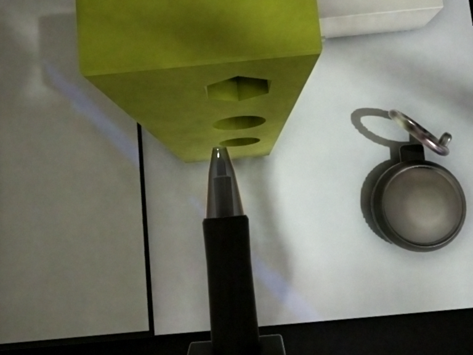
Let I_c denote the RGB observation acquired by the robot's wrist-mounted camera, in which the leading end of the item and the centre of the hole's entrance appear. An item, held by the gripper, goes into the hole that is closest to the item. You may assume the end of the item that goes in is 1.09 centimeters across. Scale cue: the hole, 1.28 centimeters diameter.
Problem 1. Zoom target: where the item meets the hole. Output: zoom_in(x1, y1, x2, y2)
zoom_in(120, 60, 390, 330)
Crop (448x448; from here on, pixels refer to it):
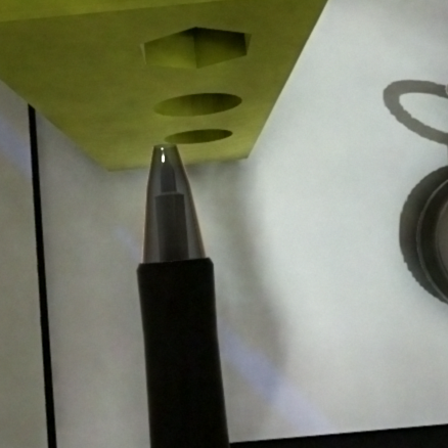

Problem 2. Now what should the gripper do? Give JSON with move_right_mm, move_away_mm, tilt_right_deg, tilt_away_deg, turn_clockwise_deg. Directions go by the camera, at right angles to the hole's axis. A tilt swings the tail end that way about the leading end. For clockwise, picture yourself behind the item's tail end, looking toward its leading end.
{"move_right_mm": 5.2, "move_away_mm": -3.4, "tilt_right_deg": 0, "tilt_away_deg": 0, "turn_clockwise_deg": 0}

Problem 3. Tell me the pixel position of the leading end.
(165, 145)

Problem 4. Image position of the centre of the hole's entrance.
(197, 105)

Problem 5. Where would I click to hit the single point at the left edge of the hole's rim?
(152, 109)

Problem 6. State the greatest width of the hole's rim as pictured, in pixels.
90

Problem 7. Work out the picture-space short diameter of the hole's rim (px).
22

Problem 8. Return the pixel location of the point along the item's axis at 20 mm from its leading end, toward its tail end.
(176, 281)

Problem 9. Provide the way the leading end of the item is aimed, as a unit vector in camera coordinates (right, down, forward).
[-0.09, -0.99, 0.09]

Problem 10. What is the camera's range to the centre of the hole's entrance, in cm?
8.5 cm

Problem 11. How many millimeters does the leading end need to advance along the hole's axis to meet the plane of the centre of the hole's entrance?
5 mm

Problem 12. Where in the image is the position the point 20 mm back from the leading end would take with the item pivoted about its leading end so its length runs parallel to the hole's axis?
(177, 281)

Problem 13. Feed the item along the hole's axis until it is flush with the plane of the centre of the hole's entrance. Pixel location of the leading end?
(162, 114)
